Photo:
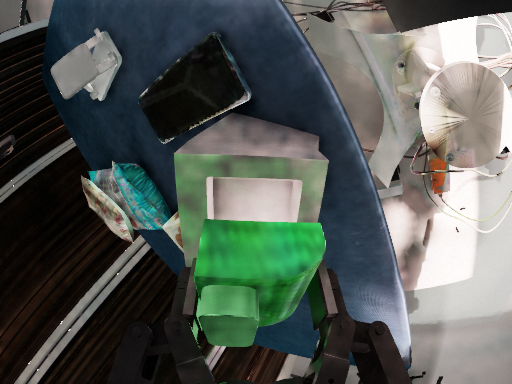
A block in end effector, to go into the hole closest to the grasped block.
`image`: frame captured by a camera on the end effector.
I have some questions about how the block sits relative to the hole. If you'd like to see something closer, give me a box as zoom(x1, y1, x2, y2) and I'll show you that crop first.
zoom(120, 150, 350, 380)
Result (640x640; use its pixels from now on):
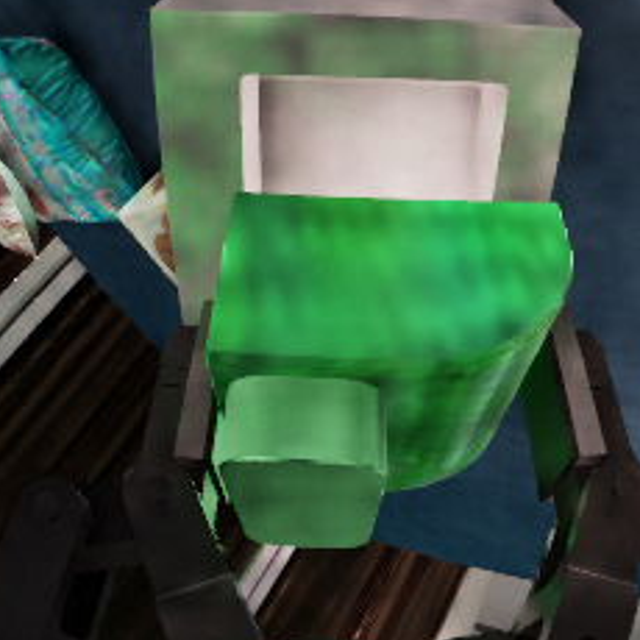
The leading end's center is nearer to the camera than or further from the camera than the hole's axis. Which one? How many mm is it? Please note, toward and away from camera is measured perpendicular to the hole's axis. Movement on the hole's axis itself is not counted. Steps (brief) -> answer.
Leading end at x=385, y=299, hole at x=368, y=205
Gap along the axis ≈ 33.0 mm
Pushed straight in, it lands at x=380, y=217
Its miss has a component of 13.1 px further from the camera
Scale that way ≈ 3.21 px/mm
Offset = 13.1 / 3.21 = 4.1 mm
Final answer: Further, 4.1 mm
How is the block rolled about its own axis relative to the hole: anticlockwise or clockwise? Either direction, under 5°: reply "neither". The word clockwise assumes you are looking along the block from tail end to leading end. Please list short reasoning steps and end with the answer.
Across its leading end, its midline runs from x=245, y=292 to x=521, y=300
Matched to the hole, that would run from x=245, y=293 to x=521, y=299
So it's rolled about 1° clockwise
Final answer: neither
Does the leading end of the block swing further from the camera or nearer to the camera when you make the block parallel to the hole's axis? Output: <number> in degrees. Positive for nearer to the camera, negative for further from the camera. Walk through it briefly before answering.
If it were straight, the block would be seen about 40° from end-on
It's seen about 55° from end-on
Its tail end leans 55 - 40 = 15° further from the camera, so its leading end points nearer to the camera
Final answer: -15
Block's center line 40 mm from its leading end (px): x=390, y=469
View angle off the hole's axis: 32°
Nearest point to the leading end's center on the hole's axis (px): x=371, y=285
